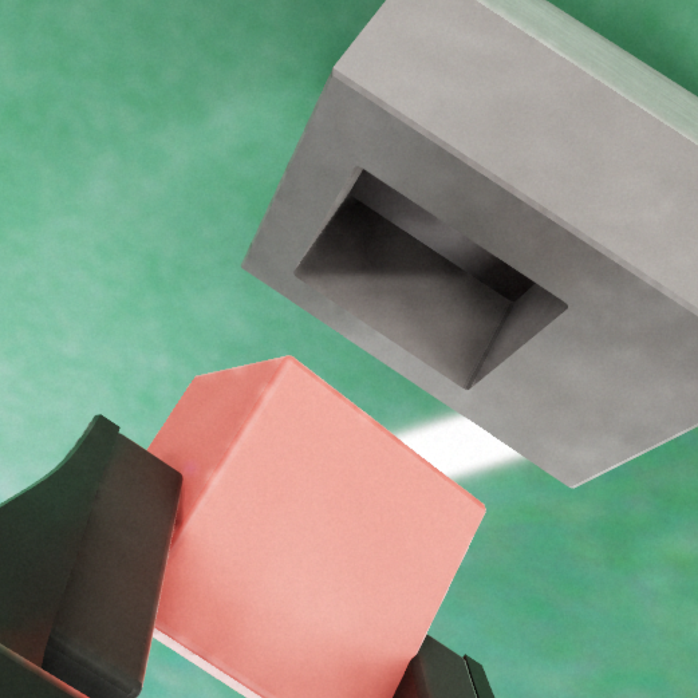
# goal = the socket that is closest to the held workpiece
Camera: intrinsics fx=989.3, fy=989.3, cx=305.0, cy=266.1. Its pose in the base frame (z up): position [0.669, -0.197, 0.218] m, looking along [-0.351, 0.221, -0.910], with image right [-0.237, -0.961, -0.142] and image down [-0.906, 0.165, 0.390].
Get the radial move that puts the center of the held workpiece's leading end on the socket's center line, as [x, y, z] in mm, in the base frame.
[0.4, 0.1, 0.1]
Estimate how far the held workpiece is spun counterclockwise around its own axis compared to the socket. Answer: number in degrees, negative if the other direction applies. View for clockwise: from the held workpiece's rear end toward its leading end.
-17
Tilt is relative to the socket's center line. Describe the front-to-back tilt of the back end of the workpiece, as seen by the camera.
Leaning away from the camera
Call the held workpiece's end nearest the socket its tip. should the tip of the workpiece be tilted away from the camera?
yes
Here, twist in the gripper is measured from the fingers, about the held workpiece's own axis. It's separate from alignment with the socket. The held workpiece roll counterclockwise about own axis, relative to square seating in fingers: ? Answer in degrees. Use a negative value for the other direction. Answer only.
-7
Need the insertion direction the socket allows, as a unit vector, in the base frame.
[0.35, -0.48, -0.81]
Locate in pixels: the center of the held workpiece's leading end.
[331, 435]
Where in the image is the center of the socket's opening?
[417, 288]
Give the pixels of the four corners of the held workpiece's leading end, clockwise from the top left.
[195, 373], [290, 351], [490, 507], [362, 498]
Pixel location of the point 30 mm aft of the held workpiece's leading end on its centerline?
[221, 626]
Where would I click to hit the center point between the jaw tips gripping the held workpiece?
[259, 595]
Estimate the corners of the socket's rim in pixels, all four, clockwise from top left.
[356, 163], [570, 306], [467, 391], [292, 274]
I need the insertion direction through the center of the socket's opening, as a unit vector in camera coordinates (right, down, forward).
[0.49, -0.71, 0.51]
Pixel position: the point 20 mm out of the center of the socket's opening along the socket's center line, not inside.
[358, 385]
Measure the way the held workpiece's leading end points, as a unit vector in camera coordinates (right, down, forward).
[0.49, -0.78, 0.39]
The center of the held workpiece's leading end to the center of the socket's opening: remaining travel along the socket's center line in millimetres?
29.1 mm
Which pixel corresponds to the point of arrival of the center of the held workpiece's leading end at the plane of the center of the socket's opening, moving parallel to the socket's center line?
[418, 290]
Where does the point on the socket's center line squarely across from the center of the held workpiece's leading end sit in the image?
[329, 433]
